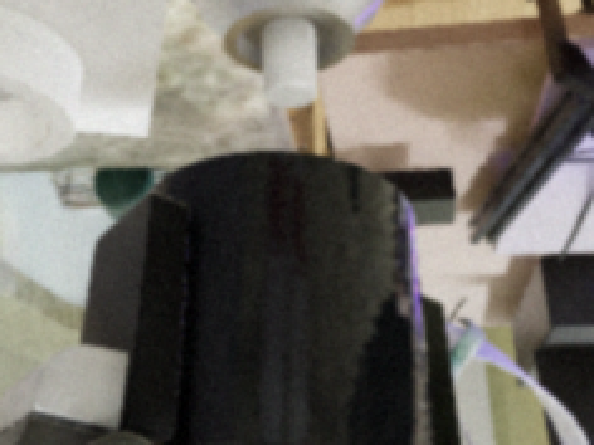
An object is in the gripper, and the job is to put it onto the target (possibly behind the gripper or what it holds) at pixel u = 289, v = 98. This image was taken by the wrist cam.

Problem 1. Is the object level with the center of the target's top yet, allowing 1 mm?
No
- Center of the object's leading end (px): (274, 228)
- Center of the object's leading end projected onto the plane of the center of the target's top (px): (274, 76)
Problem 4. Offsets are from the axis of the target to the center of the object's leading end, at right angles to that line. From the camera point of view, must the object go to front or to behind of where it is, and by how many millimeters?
To behind, 9.7 mm
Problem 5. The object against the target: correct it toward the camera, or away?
away
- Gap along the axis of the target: 0.0331 m
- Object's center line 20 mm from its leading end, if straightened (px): (274, 334)
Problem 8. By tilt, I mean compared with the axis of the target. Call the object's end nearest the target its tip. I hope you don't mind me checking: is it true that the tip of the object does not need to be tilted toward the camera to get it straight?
No
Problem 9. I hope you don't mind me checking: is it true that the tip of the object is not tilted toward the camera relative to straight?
Yes
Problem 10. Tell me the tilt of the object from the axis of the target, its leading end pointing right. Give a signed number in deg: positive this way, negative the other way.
+1
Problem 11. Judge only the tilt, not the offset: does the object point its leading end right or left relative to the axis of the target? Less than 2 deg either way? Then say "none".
none
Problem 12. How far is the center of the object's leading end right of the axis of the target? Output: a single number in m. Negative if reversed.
-0.0032
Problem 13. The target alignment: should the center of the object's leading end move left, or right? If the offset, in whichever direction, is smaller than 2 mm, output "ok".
Right
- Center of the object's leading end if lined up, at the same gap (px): (291, 243)
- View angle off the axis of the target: 62 deg
